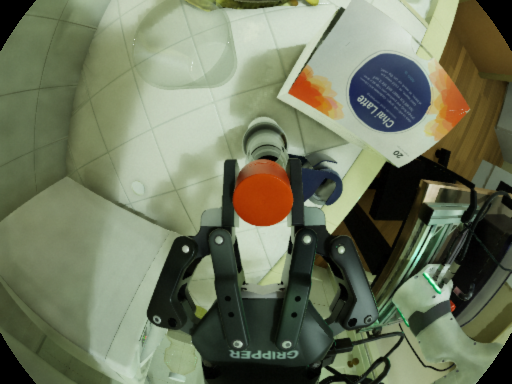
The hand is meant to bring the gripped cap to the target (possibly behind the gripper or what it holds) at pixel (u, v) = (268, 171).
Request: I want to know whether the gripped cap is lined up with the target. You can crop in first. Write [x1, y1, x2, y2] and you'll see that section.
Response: [220, 130, 320, 230]
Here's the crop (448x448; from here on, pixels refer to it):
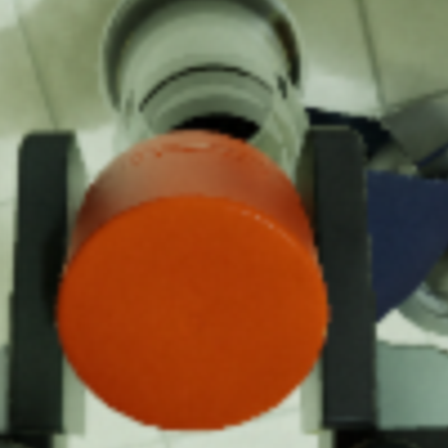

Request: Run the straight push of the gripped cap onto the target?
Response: No. Shift the gripped cap 0.41 cm right and 0.51 cm to the near side. Then slide it straight on.

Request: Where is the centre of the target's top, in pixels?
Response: (217, 185)

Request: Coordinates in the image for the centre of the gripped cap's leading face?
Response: (191, 241)

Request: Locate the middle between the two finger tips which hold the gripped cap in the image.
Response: (191, 151)

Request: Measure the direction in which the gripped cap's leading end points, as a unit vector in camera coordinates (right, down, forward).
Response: [0.03, -0.46, 0.89]

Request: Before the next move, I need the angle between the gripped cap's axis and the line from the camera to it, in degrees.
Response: 24.8

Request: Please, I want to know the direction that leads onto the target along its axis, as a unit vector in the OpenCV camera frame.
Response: [0.02, -0.43, 0.90]

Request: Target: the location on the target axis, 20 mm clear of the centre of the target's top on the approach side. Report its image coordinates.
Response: (224, 241)

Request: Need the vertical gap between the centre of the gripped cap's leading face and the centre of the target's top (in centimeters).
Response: 0.75

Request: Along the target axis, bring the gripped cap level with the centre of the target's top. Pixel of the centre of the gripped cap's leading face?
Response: (191, 221)
